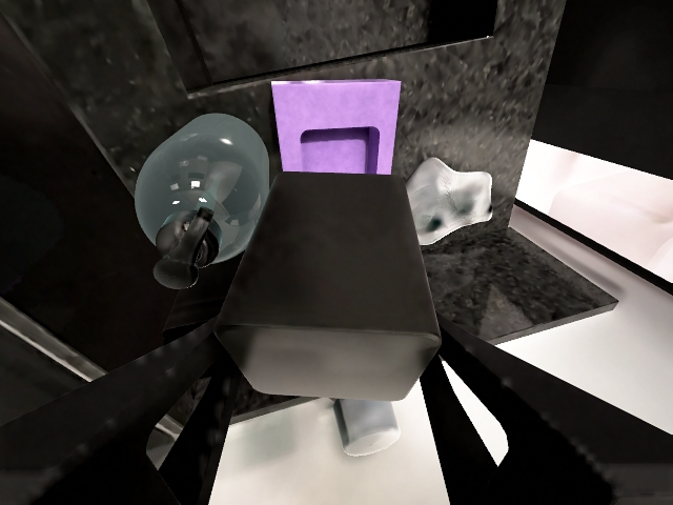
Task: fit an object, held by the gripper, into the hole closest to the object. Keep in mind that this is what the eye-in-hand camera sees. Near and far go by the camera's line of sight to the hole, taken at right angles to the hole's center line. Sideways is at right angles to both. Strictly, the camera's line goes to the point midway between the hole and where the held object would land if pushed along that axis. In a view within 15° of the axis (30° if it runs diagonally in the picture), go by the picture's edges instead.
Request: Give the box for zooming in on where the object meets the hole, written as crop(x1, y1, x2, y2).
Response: crop(120, 10, 530, 420)
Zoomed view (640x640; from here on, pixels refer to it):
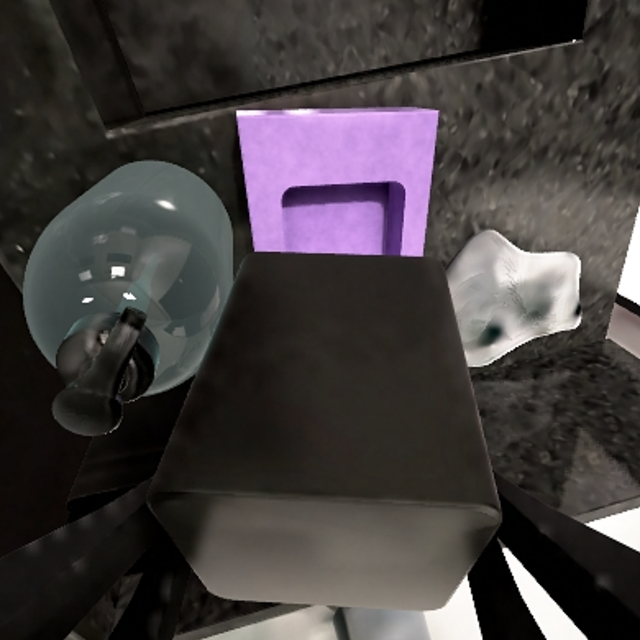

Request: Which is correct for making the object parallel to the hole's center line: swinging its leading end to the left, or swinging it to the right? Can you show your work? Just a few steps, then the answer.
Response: Leading end at [341, 332]
50 mm back along its center line: [333, 442]
If it were straight, that would be at [378, 418]
The difference has a component of 52.4 px to the left
At about 3.43 px/mm, that's 52.4 / 3.43 = 15.3 mm
Its back end leans asin(15.3 / 50) = 18° that way, so its leading end points to the right
Answer: left

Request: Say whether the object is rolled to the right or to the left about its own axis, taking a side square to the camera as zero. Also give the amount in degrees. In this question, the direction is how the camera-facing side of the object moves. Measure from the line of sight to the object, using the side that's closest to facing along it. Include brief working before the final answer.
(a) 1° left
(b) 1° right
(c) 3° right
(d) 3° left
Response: Across its leading end, its midline runs from [252, 329] to [431, 336]
Square to the camera, that would run from [252, 326] to [430, 339]
So it's rolled about 3° to the left
Answer: d

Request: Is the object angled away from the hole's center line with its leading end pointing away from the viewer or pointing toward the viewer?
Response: toward

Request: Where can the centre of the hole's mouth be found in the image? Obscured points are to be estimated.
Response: [345, 247]

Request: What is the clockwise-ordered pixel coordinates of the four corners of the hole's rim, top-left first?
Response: [279, 187], [406, 180], [397, 295], [290, 306]

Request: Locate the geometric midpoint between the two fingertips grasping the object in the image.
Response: [329, 471]

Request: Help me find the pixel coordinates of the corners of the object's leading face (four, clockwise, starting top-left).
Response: [237, 249], [449, 256], [418, 394], [263, 387]

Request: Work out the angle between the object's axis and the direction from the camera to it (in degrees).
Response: 40°

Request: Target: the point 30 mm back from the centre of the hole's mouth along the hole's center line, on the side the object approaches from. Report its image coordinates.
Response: [357, 265]

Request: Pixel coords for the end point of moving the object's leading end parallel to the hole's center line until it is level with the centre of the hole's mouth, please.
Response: [306, 249]
